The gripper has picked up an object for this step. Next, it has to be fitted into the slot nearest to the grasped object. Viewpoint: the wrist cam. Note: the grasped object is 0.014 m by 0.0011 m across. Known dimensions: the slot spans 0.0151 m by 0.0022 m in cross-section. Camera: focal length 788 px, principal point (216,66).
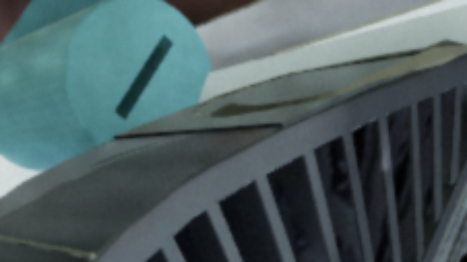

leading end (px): (194,118)
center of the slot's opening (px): (144,76)
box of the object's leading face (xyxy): [173, 72, 214, 166]
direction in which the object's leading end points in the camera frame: [-0.61, 0.17, 0.78]
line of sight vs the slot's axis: 32°
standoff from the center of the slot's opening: 13.7 mm
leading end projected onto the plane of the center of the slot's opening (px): (142,126)

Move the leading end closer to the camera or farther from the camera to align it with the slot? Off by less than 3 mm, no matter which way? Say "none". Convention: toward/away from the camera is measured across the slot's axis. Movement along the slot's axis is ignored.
none

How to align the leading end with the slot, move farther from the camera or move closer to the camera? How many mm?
farther, 2.3 mm

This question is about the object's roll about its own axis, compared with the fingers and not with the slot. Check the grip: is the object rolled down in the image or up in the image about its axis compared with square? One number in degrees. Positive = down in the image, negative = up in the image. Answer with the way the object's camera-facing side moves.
9

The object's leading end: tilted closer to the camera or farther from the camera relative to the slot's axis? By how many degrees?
closer, 2°

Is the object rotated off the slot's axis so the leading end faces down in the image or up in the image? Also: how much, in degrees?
down, 1°

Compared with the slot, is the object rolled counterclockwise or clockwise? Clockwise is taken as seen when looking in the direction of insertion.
counterclockwise
